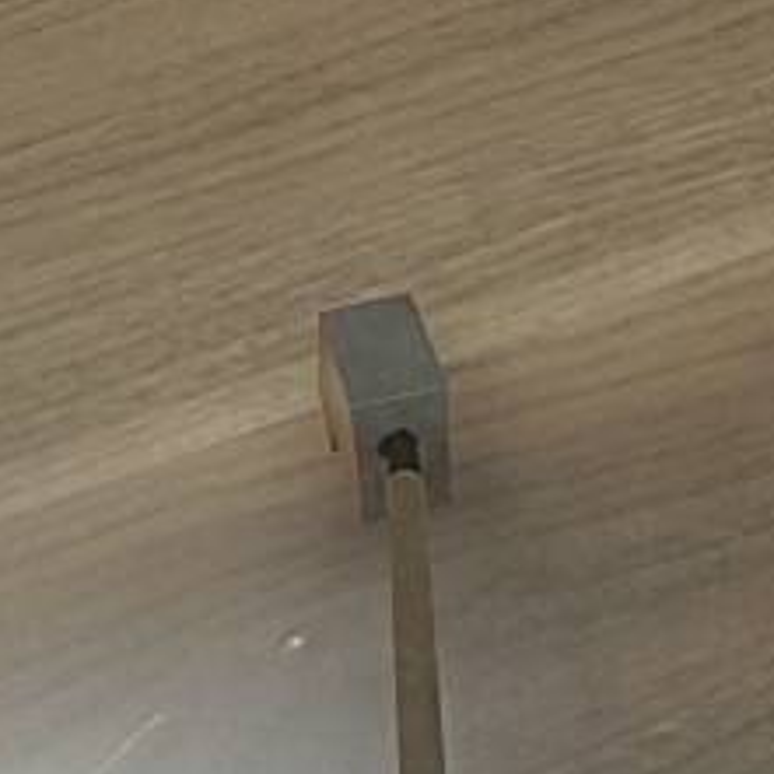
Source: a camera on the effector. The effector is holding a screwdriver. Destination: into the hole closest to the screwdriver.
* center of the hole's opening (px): (397, 445)
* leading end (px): (402, 430)
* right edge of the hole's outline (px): (416, 438)
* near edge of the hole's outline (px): (393, 433)
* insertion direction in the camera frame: [-0.23, -0.69, 0.69]
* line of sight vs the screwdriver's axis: 38 deg
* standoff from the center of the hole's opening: 2.6 mm
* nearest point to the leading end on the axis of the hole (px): (401, 456)
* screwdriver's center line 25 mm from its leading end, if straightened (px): (443, 546)
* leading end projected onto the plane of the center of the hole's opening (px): (398, 419)
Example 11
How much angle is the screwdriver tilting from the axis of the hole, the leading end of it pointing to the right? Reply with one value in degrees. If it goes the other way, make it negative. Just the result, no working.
10
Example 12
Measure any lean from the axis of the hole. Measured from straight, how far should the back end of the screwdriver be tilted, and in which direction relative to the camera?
13°, away from the camera
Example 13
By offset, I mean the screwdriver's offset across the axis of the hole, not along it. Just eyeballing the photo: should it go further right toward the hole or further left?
It should go further left.
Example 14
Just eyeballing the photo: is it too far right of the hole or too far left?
It's too far right.
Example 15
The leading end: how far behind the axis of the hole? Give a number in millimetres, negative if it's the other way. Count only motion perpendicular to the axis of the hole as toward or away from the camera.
-6.3
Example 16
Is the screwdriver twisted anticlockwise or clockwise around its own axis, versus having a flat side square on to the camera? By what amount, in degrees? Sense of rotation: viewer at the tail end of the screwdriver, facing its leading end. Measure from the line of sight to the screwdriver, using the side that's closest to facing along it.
Can't tell exactly from this view: probably between 19 deg clockwise and 18 deg anticlockwise. I'd look again from closer, or from another side.
